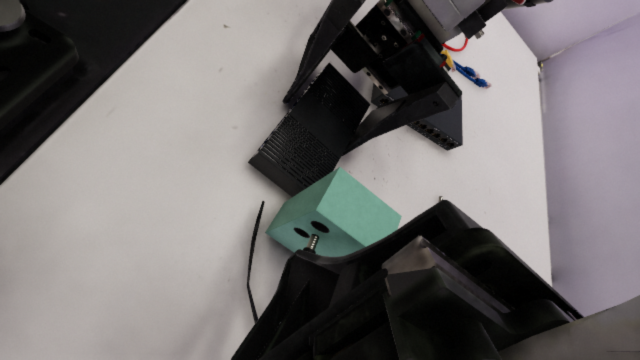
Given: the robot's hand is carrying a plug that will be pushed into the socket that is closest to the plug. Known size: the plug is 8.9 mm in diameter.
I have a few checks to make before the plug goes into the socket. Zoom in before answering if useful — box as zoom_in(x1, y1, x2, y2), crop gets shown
zoom_in(270, 180, 370, 280)
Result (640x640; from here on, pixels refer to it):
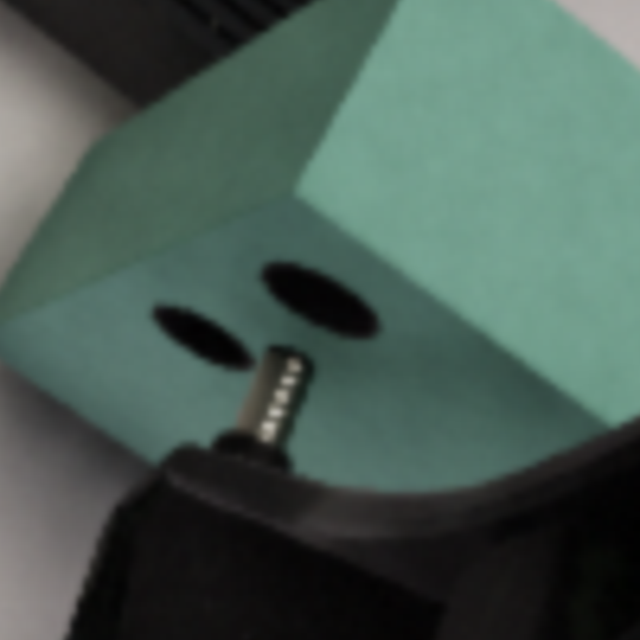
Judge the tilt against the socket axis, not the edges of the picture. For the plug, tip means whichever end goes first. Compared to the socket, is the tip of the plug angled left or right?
Left.
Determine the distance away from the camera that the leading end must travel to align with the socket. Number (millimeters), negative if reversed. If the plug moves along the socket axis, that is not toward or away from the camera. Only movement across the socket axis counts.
-9.3
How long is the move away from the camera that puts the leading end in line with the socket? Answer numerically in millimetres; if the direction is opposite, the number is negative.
-9.3
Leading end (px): [291, 357]
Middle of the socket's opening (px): [319, 301]
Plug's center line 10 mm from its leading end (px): [255, 447]
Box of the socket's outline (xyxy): [268, 267, 372, 334]
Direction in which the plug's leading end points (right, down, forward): [0.34, -0.77, 0.54]
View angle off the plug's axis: 69°
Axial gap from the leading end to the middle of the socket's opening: 3.1 mm
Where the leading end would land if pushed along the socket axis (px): [305, 331]
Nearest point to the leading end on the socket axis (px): [305, 328]
